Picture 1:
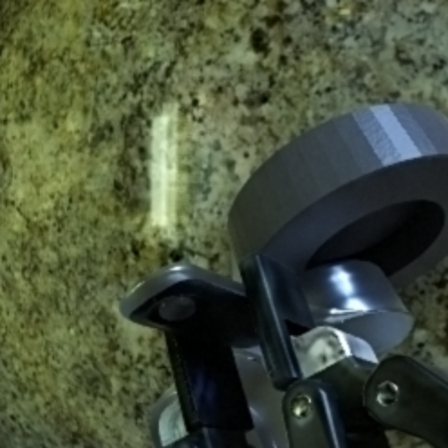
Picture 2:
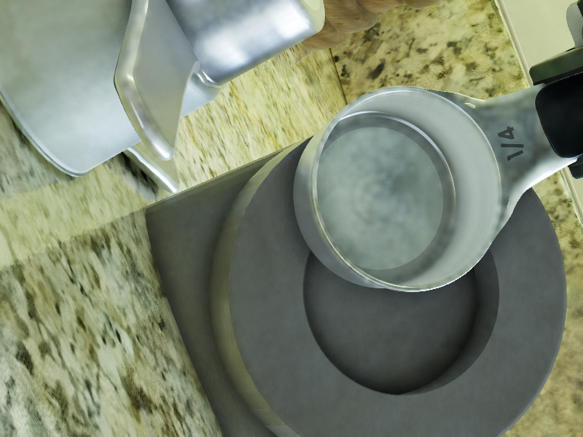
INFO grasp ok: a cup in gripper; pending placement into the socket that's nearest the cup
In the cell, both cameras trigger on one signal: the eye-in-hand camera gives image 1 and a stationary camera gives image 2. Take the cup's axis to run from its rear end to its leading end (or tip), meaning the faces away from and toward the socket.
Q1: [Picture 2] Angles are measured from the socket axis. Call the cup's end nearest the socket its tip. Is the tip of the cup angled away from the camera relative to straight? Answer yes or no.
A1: no
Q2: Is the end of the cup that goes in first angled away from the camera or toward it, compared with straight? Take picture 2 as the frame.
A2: toward
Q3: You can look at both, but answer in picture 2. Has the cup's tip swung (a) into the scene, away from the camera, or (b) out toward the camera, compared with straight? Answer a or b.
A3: b
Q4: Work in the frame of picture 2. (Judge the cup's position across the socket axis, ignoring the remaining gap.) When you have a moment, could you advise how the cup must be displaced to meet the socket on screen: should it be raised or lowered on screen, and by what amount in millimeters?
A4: Lowered, 28.9 mm
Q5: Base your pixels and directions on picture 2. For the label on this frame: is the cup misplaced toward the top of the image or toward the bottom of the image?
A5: Top
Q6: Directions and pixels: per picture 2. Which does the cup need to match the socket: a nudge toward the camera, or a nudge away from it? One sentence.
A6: It needs a nudge away from the camera.
